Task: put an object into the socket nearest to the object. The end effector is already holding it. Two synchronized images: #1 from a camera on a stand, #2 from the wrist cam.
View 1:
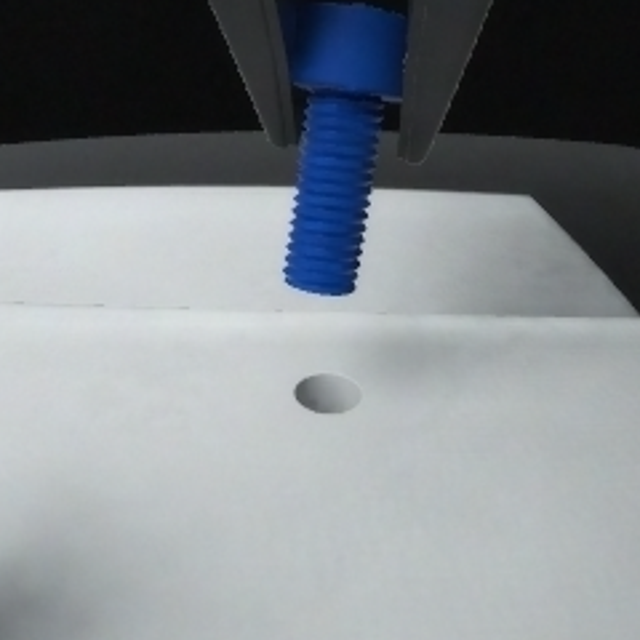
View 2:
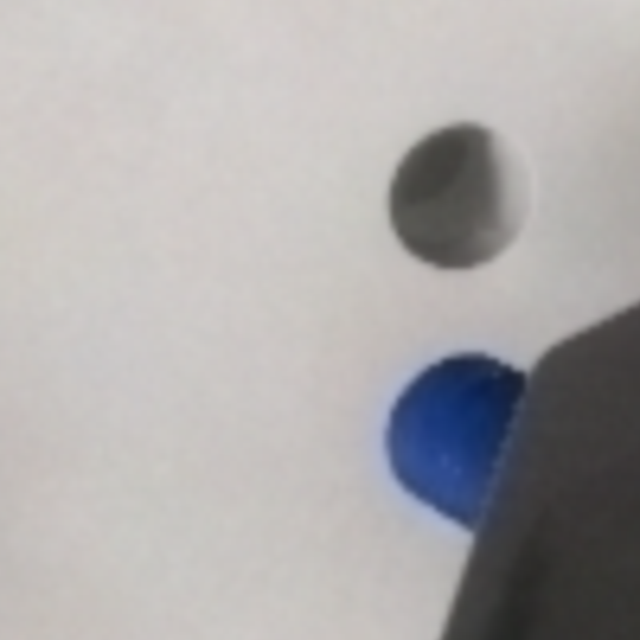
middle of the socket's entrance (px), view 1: (328, 392)
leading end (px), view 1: (318, 284)
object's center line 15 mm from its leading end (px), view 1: (340, 143)
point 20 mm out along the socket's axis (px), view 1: (336, 256)
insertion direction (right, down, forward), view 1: [0.05, 0.89, 0.46]
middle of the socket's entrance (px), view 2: (463, 197)
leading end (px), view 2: (453, 427)
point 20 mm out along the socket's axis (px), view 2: (576, 307)
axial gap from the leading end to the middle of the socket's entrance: 20.5 mm
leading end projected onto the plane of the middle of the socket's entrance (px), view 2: (357, 295)
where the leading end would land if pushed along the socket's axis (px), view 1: (311, 431)
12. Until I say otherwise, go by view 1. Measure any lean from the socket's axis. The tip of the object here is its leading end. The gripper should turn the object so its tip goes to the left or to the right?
So the tip goes to the right.
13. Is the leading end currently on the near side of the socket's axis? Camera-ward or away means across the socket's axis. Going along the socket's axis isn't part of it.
yes
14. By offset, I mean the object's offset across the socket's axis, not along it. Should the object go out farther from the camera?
Yes
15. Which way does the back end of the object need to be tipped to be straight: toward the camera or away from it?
The back end needs to be tipped toward the camera.
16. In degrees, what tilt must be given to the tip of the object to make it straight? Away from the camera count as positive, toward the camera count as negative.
+11.9°
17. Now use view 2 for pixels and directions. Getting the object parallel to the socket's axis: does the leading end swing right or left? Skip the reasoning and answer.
right
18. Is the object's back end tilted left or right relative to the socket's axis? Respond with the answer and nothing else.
right
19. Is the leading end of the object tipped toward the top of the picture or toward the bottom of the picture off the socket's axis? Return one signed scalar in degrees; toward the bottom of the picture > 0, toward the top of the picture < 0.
4.6
